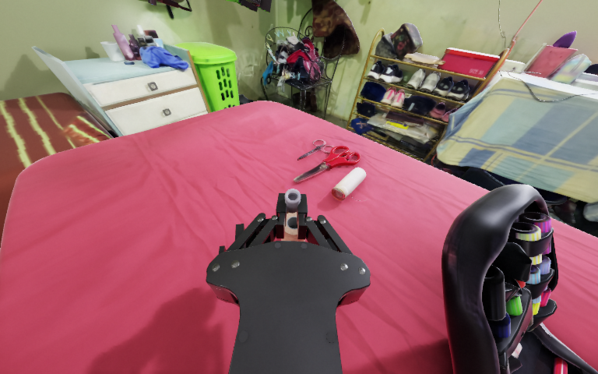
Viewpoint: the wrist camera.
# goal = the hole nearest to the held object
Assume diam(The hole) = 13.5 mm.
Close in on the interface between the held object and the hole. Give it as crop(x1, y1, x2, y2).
crop(240, 170, 340, 270)
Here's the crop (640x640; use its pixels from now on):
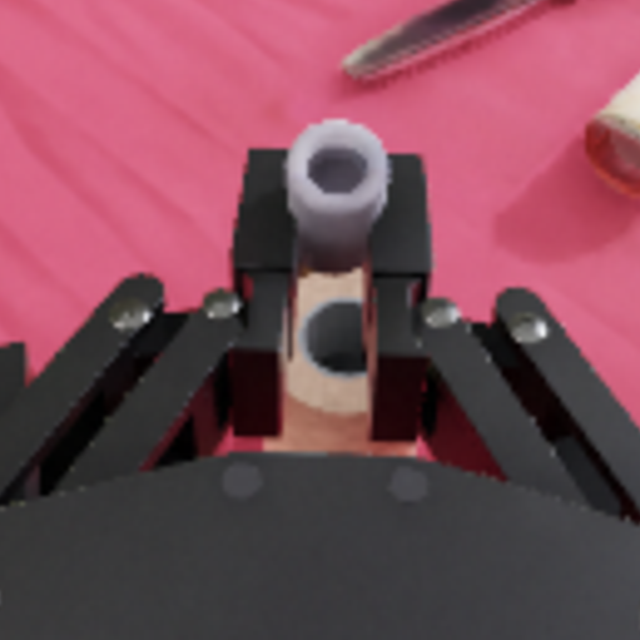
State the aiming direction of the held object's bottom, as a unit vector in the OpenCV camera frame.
[-0.05, 0.44, 0.90]
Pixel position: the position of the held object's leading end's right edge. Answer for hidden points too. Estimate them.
(378, 237)
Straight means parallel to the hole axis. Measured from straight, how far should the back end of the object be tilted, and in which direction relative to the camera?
19.4°, away from the camera
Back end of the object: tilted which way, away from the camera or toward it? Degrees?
Toward the camera, 19.4°
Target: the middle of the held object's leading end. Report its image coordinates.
(334, 235)
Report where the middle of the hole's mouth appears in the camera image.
(346, 336)
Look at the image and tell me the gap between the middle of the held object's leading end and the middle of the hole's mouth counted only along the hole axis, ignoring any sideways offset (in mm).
24.4
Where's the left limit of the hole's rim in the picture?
(303, 335)
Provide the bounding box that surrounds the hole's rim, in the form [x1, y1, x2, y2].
[303, 301, 389, 374]
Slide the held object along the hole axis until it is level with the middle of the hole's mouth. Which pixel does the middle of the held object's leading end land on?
(330, 335)
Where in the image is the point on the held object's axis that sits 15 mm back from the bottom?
(336, 195)
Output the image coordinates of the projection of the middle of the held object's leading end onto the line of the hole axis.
(352, 236)
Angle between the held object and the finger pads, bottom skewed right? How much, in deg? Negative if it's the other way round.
+0.1
